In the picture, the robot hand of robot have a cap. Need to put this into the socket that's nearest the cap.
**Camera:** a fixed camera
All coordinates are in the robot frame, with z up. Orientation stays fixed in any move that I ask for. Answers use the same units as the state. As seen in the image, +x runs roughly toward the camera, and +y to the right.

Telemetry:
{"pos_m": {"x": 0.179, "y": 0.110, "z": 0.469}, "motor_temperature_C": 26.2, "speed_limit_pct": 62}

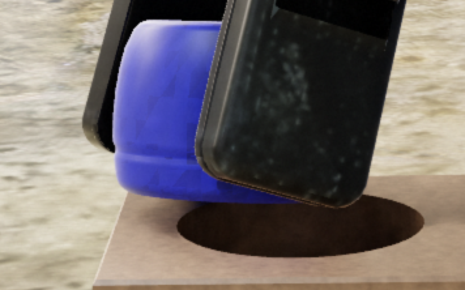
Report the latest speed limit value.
62%
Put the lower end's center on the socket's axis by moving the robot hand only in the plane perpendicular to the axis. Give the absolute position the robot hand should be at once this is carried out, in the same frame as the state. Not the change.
{"x": 0.181, "y": 0.119, "z": 0.469}
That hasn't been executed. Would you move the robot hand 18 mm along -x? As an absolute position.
{"x": 0.161, "y": 0.110, "z": 0.469}
